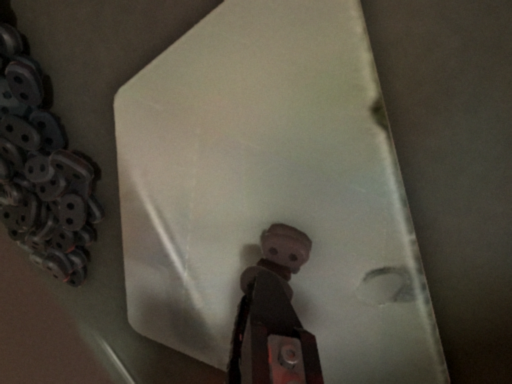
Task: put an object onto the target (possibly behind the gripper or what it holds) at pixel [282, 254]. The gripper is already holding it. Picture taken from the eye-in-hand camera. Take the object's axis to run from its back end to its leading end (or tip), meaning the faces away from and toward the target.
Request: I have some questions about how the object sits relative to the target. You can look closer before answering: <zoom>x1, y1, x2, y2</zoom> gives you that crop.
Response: <zoom>220, 200, 340, 320</zoom>
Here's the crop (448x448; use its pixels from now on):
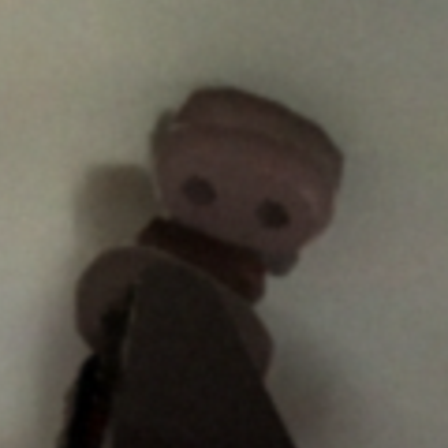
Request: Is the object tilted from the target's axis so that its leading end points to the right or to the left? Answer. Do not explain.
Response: Right
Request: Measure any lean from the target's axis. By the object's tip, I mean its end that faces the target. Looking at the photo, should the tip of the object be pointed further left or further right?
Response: It should be pointed further left.
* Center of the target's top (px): (234, 203)
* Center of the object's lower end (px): (185, 309)
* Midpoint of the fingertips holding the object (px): (151, 308)
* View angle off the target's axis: 41°
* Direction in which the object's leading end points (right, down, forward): [0.44, -0.40, 0.81]
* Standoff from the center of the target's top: 0.0186 m
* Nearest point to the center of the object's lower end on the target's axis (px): (183, 307)
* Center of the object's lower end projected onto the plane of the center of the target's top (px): (236, 205)
